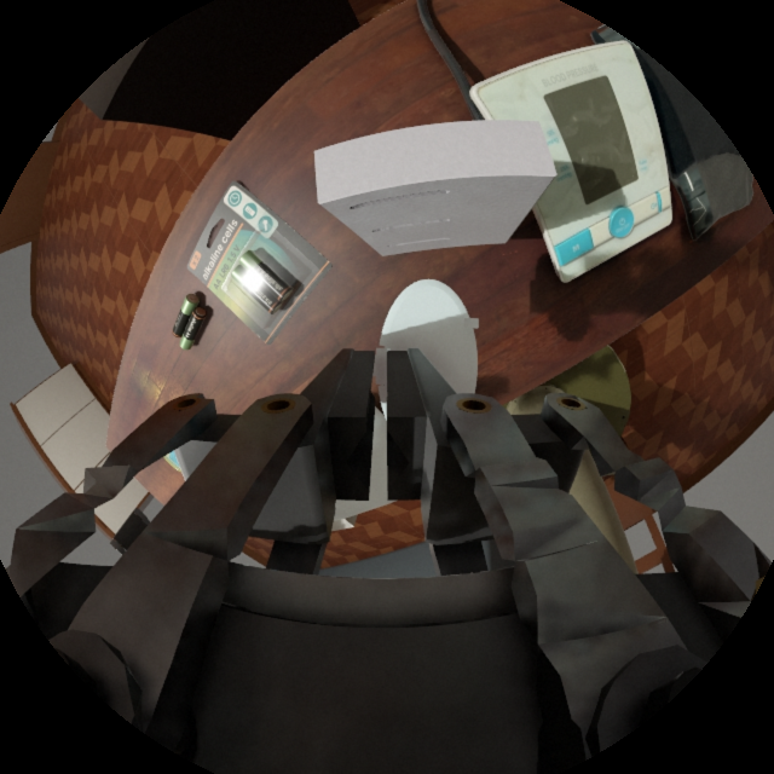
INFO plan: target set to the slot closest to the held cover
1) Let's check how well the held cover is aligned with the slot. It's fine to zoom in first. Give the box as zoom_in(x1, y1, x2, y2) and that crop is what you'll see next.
zoom_in(330, 190, 550, 410)
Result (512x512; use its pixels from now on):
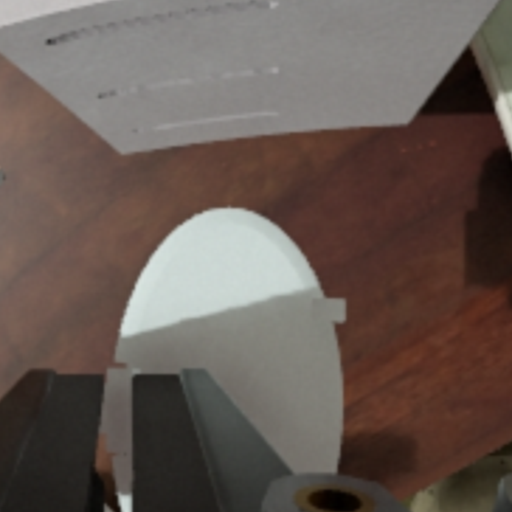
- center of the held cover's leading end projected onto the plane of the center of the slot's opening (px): [211, 81]
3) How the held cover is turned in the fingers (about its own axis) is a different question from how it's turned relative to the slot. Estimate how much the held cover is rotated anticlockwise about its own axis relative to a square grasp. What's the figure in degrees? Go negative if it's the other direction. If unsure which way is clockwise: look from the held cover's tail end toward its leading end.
+7.2
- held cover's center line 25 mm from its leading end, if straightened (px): [247, 355]
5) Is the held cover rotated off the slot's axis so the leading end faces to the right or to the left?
right
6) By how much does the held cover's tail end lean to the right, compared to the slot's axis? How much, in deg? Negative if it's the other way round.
-7.2
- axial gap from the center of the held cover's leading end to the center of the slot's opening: 23 mm
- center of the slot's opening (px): [187, 80]
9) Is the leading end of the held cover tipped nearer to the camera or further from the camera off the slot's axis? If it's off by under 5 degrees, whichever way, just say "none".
further
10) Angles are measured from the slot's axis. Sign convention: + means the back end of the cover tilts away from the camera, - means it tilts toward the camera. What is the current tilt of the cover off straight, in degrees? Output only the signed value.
-7.6
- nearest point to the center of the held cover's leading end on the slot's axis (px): [204, 209]
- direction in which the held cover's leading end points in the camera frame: [0.02, -0.99, -0.10]
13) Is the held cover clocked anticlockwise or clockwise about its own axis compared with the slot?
clockwise
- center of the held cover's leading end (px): [229, 208]
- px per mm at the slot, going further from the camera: 1.9
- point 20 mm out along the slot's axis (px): [202, 192]
